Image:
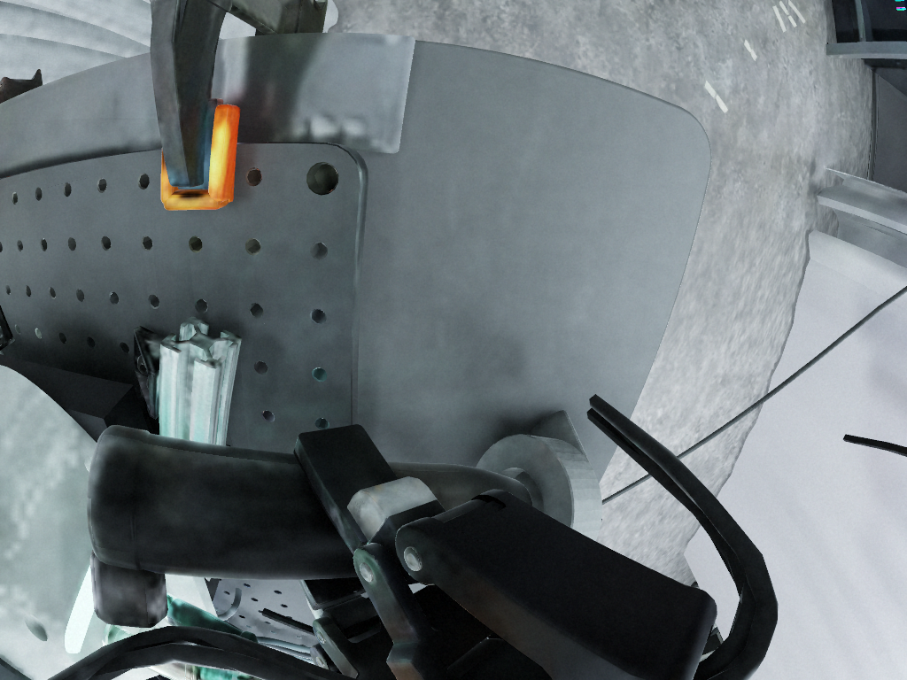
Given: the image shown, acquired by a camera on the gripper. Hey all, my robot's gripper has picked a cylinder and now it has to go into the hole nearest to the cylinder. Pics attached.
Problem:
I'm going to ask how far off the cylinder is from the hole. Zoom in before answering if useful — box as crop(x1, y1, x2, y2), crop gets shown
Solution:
crop(280, 310, 650, 680)
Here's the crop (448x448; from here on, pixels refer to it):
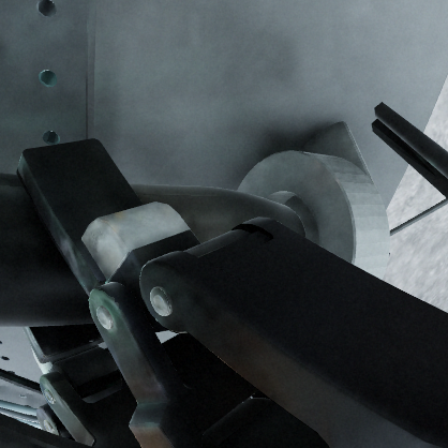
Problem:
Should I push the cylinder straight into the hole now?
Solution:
No. Tilt the cylinder's back end 4° up in the image, pivoting on its leading end. Shift the cylinder 2.5 mm away from the camera. Then slide it straight in.
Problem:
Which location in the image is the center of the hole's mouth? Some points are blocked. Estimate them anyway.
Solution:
(280, 241)
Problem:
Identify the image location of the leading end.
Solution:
(283, 239)
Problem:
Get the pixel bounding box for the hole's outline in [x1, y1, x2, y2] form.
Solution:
[247, 191, 319, 292]
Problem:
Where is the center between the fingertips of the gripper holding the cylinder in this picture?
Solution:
(34, 203)
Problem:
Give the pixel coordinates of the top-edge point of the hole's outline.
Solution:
(280, 191)
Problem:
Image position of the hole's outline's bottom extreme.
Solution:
(280, 292)
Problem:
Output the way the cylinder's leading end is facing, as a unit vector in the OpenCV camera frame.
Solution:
[0.81, 0.19, 0.55]
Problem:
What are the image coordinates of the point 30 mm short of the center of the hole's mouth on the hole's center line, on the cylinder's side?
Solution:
(211, 242)
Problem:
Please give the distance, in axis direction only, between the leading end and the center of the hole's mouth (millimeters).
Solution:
1.2 mm
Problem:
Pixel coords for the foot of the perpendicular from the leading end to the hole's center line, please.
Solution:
(278, 241)
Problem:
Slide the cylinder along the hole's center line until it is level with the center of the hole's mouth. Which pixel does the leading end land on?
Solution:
(285, 239)
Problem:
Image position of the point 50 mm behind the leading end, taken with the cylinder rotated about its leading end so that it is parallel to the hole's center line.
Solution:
(156, 238)
